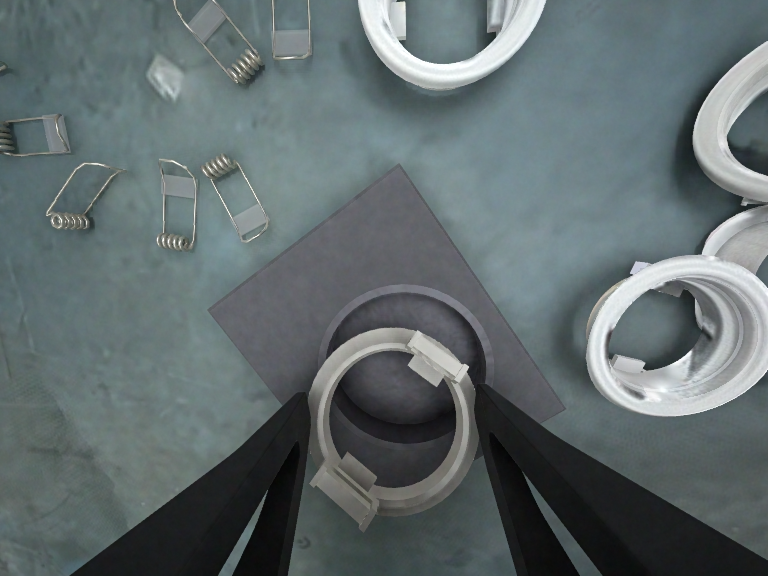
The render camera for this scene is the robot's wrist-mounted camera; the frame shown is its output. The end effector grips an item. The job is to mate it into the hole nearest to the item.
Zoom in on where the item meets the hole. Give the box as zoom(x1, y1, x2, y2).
zoom(160, 170, 520, 530)
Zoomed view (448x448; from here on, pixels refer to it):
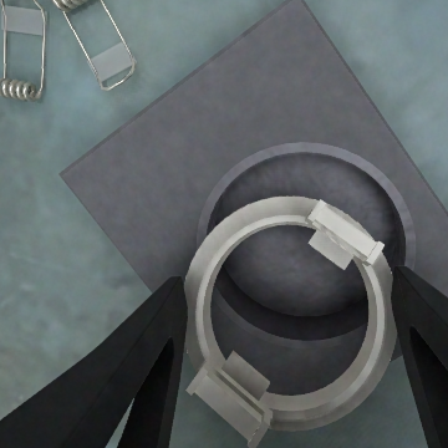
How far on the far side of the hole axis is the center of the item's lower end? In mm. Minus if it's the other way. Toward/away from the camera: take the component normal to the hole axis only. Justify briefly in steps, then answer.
Leading end at (289,303), hole at (303,250)
Gap along the axis ≈ 14.6 mm
Pushed straight in, it lands at (291,277)
Its miss has a component of 28.3 px further from the camera
Scale that way ≈ 2.9 px/mm
Offset = 28.3 / 2.9 = 9.8 mm
Final answer: 9.8
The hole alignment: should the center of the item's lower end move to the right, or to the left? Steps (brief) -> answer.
Leading end at (289,303), hole at (303,250)
Gap along the axis ≈ 14.6 mm
Pushed straight in, it lands at (291,277)
Its miss has a component of 11.3 px to the left
Scale that way ≈ 3.1 px/mm
Offset = 11.3 / 3.1 = 3.6 mm
Final answer: right
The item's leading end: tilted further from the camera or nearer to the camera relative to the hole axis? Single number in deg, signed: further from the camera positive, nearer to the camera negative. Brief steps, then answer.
Leading end at (289,303)
20 mm back along its center line: (289,310)
If it were straight, that would be at (285,350)
The difference has a component of 34.6 px nearer to the camera
At about 3.82 px/mm, that's 34.6 / 3.82 = 9.1 mm
Its rear end leans asin(9.1 / 20) = 27° that way, so its leading end points further from the camera
Final answer: 27
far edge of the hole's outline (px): (299,340)
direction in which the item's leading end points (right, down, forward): [0.02, 0.30, 0.95]
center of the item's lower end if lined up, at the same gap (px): (303,272)
